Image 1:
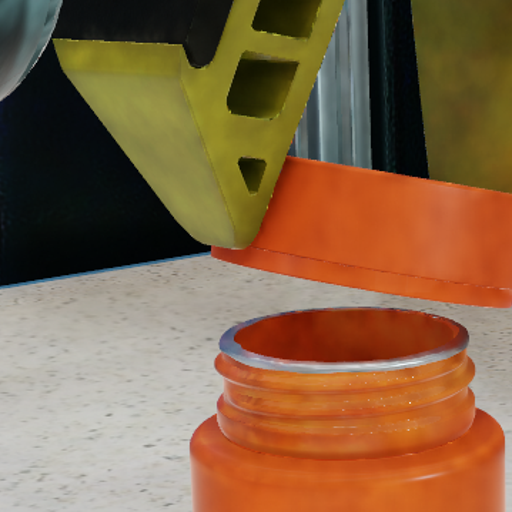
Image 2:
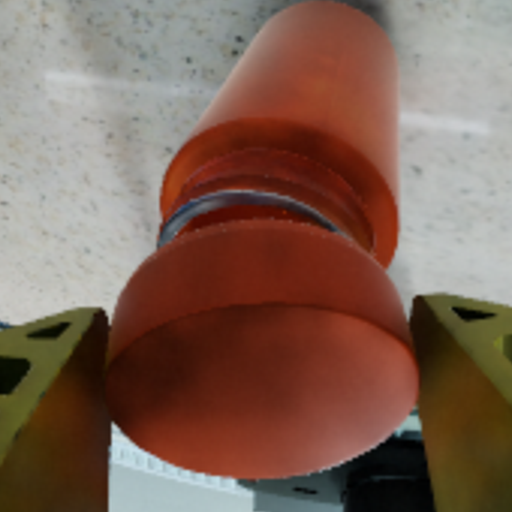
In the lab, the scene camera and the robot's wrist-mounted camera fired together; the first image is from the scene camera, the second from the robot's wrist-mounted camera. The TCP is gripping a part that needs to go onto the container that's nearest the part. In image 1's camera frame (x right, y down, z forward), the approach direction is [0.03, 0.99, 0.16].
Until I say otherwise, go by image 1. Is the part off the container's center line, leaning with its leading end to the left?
yes

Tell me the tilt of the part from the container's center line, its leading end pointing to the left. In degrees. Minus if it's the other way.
11.3

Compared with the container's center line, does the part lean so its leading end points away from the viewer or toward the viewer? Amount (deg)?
9.4° toward

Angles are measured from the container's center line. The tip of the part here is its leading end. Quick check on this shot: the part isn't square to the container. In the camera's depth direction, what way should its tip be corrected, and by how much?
Away from the camera, 9.4°

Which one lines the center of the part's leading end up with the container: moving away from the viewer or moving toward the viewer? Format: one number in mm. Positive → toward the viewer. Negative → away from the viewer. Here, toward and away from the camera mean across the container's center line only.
-1

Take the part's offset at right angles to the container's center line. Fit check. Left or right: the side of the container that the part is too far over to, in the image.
Right

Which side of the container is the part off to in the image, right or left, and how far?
Right, 3 mm
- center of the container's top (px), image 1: (343, 333)
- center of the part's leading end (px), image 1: (360, 281)
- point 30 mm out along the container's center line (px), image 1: (338, 153)
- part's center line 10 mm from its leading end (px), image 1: (370, 220)
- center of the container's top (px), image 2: (258, 284)
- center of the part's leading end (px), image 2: (258, 327)
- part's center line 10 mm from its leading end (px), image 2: (260, 371)
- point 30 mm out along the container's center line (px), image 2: (216, 414)
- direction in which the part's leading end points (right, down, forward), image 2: [-0.08, -0.48, 0.88]
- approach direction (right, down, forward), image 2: [0.18, -0.47, 0.86]
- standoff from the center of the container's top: 9 mm
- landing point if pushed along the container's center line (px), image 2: (268, 293)
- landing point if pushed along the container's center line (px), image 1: (361, 334)
